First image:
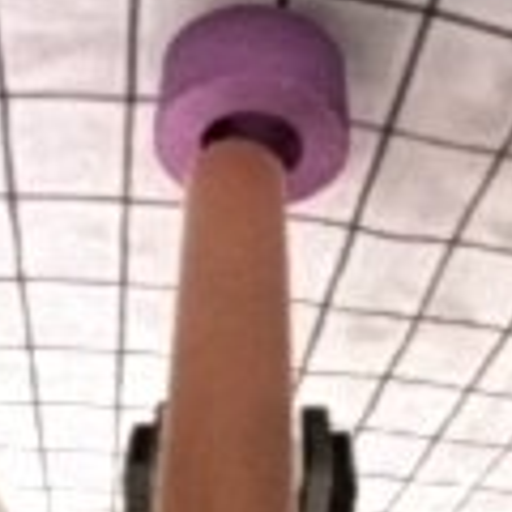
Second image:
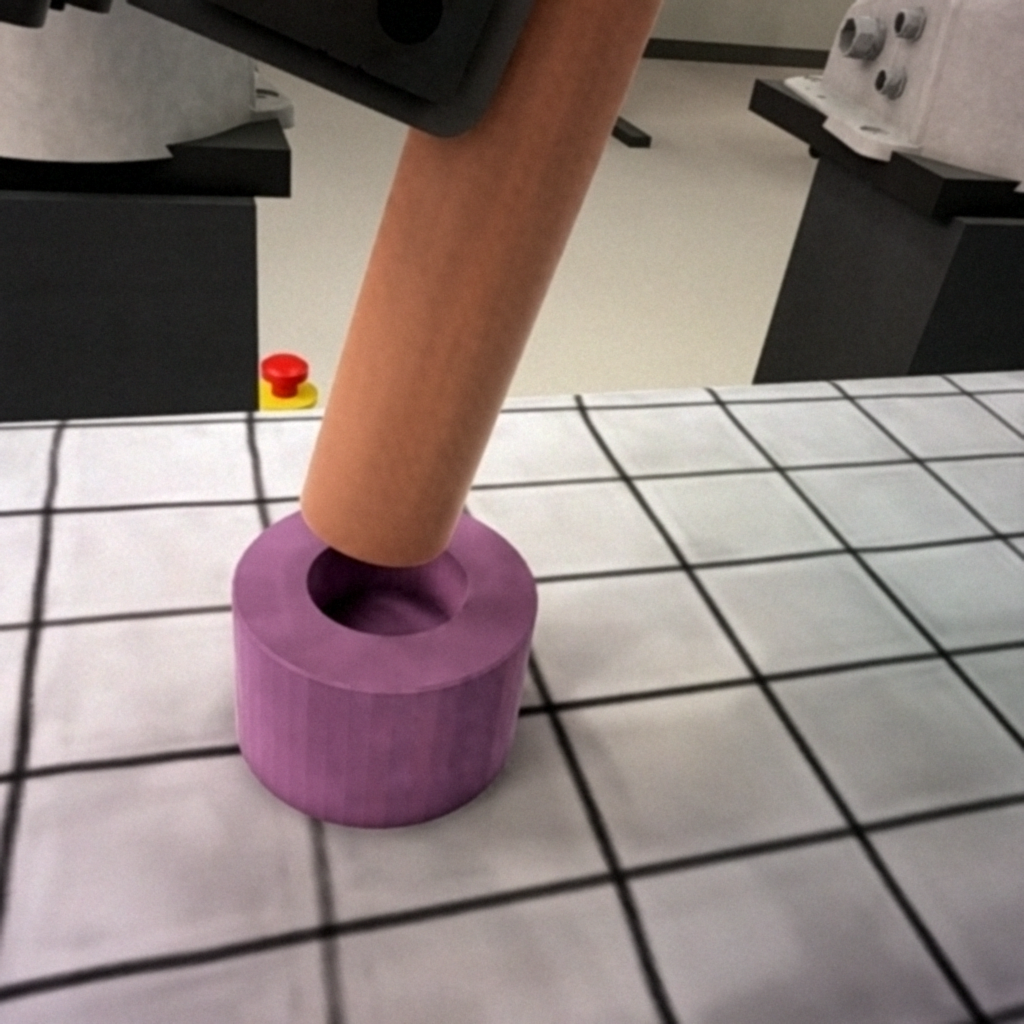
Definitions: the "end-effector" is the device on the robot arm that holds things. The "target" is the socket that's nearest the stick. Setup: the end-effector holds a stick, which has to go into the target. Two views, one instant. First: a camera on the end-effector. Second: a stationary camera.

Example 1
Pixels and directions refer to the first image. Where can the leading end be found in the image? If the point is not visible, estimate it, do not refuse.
(235, 177)

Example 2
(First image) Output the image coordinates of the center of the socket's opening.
(251, 148)

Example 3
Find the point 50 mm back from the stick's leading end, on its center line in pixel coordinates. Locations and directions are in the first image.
(231, 292)

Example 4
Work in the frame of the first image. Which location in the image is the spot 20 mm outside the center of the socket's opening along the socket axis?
(249, 200)

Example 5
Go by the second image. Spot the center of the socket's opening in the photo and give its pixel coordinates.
(388, 580)

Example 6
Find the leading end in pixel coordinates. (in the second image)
(373, 524)

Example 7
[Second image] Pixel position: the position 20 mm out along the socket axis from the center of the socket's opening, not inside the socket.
(396, 484)

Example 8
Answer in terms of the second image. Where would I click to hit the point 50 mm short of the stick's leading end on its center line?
(468, 246)

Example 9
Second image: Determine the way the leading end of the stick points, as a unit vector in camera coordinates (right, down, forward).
[-0.34, 0.81, 0.47]

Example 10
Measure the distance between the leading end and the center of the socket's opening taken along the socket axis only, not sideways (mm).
9.6 mm

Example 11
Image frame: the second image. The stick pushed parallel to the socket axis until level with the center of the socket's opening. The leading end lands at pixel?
(370, 568)

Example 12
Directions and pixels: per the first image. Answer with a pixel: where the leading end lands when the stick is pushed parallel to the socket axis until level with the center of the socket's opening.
(236, 152)

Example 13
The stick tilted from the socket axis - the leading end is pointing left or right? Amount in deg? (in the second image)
Left, 13°

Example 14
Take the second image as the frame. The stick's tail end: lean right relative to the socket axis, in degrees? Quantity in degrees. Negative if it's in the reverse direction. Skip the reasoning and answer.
+13

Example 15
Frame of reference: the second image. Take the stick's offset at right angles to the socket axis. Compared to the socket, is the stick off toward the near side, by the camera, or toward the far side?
Toward the far side, 3.0 mm.

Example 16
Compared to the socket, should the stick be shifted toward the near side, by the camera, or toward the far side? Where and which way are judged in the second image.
Toward the near side, 3.0 mm.

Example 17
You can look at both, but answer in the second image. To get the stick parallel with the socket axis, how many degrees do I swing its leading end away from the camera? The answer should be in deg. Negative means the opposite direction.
+4

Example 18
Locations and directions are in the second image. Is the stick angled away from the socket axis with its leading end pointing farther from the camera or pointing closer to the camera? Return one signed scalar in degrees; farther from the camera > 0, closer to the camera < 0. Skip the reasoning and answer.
-4
